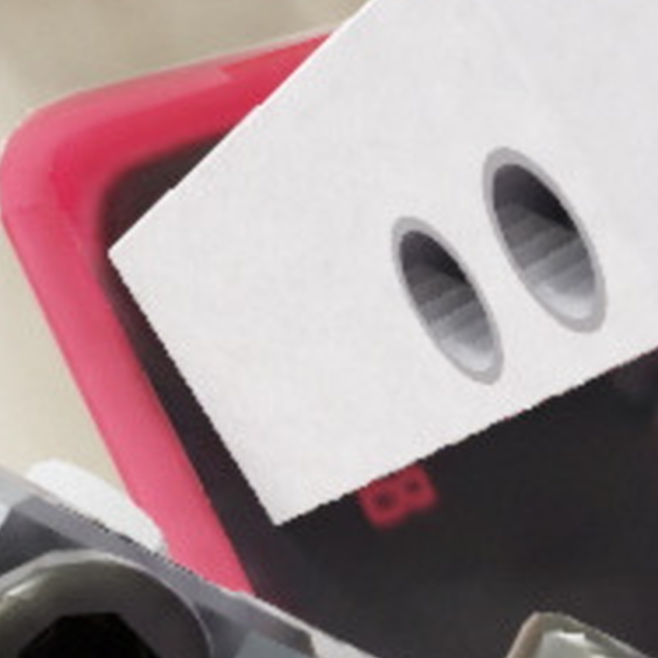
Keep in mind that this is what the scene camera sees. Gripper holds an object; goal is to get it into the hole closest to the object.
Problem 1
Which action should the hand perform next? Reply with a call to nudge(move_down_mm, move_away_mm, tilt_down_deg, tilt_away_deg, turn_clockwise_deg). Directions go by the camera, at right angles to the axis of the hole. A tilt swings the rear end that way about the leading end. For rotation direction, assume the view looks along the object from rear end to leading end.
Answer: nudge(-0.7, -0.1, -21, 8, 0)
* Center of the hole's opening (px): (543, 242)
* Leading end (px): (112, 500)
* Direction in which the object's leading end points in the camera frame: [0.44, -0.76, 0.48]
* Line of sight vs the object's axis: 69°
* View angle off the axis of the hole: 67°
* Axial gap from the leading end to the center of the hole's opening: 32.9 mm
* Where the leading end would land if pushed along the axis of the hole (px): (548, 251)
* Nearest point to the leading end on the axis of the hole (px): (107, 490)
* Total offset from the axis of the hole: 0.7 mm
